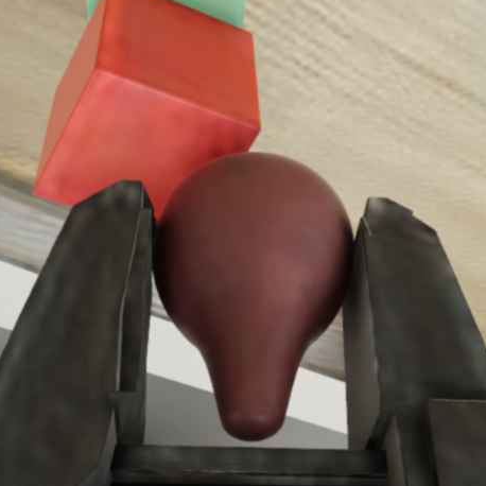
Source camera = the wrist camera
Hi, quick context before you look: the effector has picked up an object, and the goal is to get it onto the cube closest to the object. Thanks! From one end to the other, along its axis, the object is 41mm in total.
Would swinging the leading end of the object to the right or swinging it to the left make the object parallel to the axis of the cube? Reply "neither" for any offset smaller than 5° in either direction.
neither
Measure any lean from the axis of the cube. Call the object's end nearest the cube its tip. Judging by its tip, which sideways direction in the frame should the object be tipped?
Left
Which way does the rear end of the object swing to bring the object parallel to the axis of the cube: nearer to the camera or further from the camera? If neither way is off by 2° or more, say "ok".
ok
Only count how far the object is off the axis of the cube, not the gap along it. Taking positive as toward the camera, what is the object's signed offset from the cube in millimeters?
-6 mm
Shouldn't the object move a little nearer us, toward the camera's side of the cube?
Yes
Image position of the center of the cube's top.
(146, 161)
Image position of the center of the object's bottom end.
(254, 213)
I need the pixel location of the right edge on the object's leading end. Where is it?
(340, 215)
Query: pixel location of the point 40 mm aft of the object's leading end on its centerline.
(252, 427)
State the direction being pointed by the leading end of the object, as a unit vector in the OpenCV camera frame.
[-0.05, -0.65, 0.76]
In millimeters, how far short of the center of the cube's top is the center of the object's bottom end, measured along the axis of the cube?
6 mm
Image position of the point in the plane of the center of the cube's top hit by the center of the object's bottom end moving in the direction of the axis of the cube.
(252, 188)
